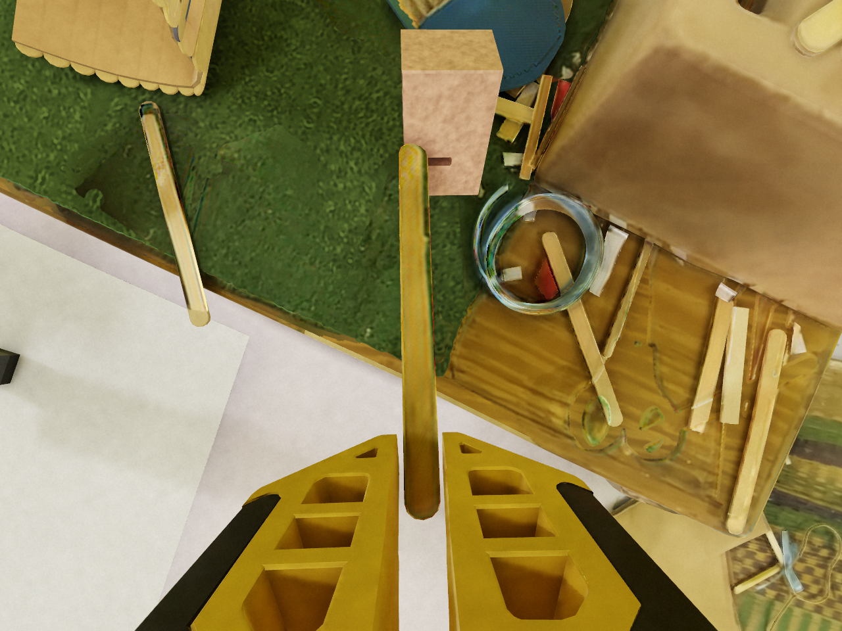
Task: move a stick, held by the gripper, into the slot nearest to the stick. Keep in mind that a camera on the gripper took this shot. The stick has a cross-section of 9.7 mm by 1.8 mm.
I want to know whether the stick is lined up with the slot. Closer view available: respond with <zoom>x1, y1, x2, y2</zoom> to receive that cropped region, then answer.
<zoom>300, 50, 500, 250</zoom>
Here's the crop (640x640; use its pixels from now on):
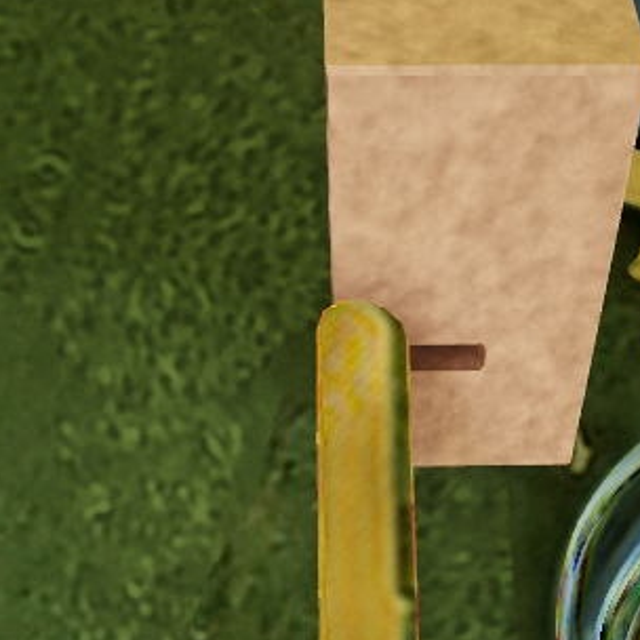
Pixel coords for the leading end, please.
(361, 303)
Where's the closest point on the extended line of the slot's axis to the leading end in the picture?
(436, 374)
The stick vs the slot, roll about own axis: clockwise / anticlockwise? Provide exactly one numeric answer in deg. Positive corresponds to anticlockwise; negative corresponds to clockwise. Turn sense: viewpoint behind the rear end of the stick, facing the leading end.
-12
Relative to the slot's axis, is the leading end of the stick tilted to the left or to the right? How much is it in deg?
2 degrees right
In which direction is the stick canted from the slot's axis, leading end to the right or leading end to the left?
Right
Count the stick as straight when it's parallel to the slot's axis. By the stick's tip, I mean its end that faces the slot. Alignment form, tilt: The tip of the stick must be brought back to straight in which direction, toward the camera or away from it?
The tip must be brought back 16° away from the camera.
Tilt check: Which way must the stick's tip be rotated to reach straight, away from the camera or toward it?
The tip must be rotated 16° away from the camera.
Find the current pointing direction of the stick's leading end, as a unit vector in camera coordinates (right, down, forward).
[-0.03, -0.97, 0.23]
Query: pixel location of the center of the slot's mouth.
(435, 358)
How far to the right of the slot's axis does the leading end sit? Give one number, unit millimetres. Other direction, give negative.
-7.6
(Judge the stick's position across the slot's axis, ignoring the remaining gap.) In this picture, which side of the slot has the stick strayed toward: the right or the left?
It has strayed toward the left.
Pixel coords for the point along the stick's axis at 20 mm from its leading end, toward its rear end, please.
(365, 474)
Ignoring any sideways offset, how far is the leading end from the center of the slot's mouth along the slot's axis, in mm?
2.8 mm
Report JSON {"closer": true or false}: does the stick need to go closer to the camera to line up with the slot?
{"closer": false}
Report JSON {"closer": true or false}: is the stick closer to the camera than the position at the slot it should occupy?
{"closer": true}
